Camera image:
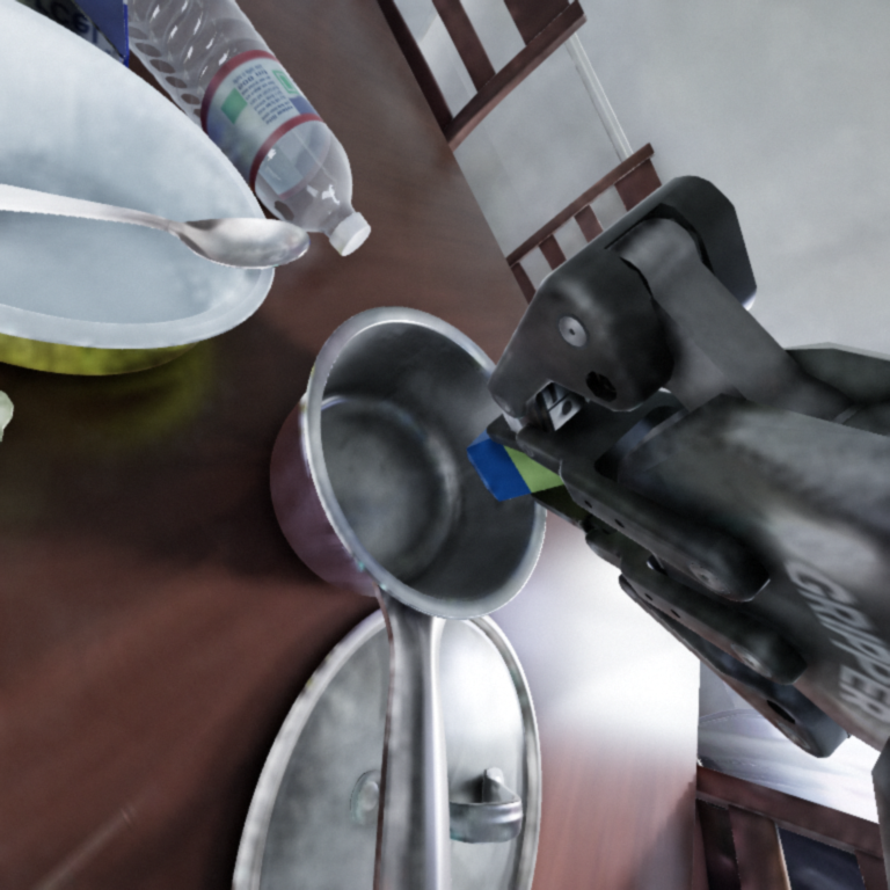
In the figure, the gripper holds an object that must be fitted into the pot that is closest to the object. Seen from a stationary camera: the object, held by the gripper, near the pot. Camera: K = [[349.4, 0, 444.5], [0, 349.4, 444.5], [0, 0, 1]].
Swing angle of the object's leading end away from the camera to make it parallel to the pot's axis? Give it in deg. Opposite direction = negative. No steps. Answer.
+1
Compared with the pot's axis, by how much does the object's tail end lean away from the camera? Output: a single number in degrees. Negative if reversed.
+1
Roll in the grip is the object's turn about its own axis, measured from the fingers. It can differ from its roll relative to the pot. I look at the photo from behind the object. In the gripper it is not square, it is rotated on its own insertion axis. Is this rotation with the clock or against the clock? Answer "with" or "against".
with
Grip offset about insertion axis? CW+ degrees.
+10°
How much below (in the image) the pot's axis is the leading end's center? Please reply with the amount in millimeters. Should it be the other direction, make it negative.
+13.6
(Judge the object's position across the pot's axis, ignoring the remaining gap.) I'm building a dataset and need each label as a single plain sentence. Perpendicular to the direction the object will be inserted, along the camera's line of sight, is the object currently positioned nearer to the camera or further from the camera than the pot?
It is positioned further from the camera.
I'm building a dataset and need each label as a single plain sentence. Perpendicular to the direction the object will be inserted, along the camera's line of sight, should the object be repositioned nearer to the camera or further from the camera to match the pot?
It should be repositioned nearer to the camera.
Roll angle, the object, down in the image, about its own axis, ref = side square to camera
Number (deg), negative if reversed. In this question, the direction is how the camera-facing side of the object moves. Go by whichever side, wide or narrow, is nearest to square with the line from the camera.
+18
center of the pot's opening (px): [455, 447]
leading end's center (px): [488, 462]
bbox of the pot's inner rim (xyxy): [320, 321, 536, 601]
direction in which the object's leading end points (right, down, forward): [-0.69, 0.32, 0.65]
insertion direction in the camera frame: [-0.68, 0.32, 0.66]
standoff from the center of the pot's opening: 2.3 mm
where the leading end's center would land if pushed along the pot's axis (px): [485, 463]
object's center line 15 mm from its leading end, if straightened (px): [511, 454]
